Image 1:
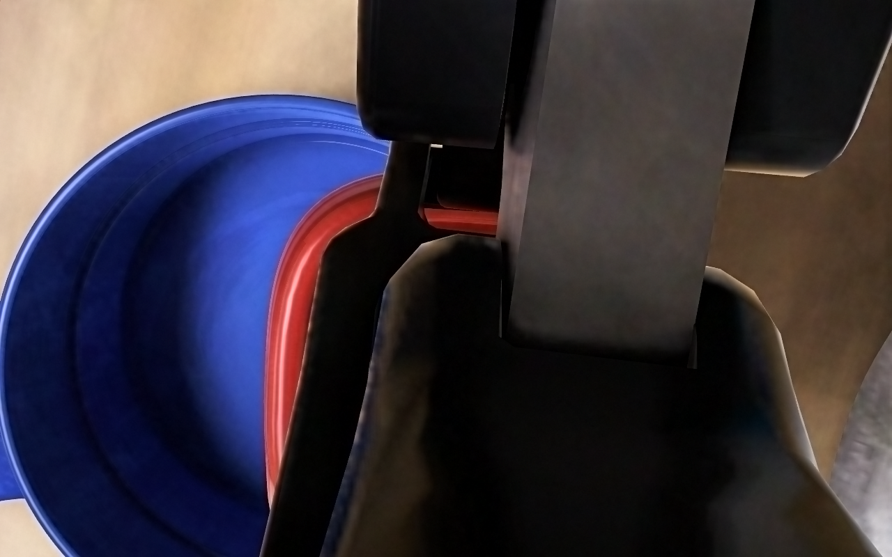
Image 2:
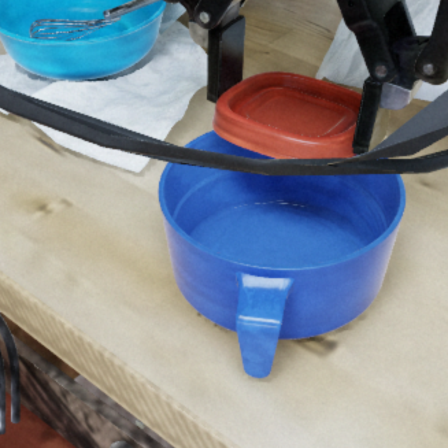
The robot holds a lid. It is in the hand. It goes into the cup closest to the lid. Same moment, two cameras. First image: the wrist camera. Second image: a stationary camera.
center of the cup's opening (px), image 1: [285, 394]
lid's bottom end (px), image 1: [461, 379]
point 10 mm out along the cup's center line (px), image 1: [274, 412]
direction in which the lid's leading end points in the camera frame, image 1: [-0.13, -0.23, 0.96]
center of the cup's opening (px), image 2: [280, 185]
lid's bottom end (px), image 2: [296, 127]
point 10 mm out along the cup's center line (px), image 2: [281, 166]
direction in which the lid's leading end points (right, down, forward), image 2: [-0.07, 0.83, 0.56]
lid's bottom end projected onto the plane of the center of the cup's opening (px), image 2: [295, 144]
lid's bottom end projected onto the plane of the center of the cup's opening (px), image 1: [461, 365]
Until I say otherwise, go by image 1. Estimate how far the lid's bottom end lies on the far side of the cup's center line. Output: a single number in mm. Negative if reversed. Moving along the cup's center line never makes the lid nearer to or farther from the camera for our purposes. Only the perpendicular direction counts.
-14.6
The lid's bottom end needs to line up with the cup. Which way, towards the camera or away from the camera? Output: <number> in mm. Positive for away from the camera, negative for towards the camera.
14.6
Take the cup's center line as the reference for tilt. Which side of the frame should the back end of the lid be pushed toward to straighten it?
Left
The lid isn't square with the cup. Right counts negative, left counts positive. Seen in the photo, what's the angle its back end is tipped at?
-9°
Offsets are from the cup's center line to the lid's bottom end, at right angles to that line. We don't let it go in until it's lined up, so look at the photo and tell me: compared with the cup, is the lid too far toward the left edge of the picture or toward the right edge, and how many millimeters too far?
Toward the right edge, 29.1 mm
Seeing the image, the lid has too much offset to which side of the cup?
The right
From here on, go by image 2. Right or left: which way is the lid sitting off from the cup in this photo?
right
